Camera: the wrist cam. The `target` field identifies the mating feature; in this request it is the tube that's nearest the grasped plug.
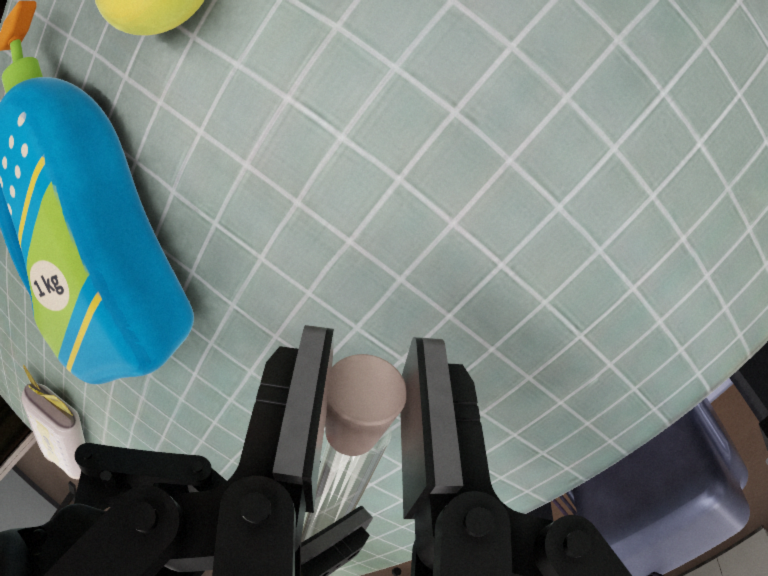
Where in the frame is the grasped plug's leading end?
(351, 432)
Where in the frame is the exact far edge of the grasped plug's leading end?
(359, 411)
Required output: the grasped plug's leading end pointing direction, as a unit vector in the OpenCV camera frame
[-0.20, 0.69, 0.69]
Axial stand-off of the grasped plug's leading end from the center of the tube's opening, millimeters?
5 mm
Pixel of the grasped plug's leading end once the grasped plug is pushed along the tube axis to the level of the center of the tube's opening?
(348, 441)
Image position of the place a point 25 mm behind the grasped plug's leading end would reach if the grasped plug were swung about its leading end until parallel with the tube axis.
(372, 373)
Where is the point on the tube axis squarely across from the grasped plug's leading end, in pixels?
(366, 418)
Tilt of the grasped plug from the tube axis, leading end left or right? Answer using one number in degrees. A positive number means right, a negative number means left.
0
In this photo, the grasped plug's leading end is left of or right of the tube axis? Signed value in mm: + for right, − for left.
-3
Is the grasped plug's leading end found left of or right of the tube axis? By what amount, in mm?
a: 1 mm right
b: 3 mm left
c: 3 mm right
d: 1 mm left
b
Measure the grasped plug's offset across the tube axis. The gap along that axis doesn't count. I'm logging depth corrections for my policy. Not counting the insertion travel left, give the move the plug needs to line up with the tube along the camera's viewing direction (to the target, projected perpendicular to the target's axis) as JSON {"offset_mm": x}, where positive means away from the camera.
{"offset_mm": 7}
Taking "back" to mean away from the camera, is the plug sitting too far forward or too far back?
too far forward
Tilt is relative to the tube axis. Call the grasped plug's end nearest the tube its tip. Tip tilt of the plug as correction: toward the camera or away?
As correction, the tip should be tilted 14° toward the camera.
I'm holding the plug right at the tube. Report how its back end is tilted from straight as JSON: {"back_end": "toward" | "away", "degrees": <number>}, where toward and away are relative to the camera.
{"back_end": "toward", "degrees": 14}
